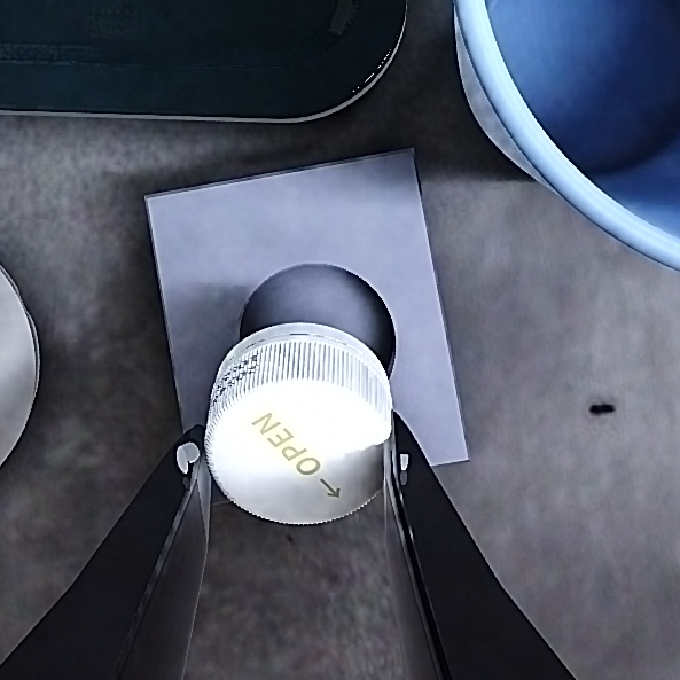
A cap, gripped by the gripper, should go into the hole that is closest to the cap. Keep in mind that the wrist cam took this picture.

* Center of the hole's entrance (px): [314, 345]
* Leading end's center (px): [302, 393]
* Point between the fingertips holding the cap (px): [302, 446]
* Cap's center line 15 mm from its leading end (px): [298, 457]
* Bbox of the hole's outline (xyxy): [234, 263, 395, 426]
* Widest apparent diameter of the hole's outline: 164 px
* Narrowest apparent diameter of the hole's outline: 161 px
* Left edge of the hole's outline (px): [233, 344]
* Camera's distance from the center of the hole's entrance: 18.7 cm
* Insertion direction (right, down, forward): [0.03, 0.05, 1.00]
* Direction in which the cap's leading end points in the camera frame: [0.03, -0.42, 0.91]

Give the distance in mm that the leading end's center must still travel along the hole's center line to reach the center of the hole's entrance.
Can't tell exactly when looking along the axis: probably 16 to 36 mm. A side view would help.
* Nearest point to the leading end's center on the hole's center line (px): [309, 366]
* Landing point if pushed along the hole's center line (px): [308, 369]

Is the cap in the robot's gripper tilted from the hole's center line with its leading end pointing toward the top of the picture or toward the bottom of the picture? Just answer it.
Up

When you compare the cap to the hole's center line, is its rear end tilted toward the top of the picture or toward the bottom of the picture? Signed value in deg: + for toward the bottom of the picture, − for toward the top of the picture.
28

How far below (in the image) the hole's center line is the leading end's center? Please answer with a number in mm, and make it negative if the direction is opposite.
4.7
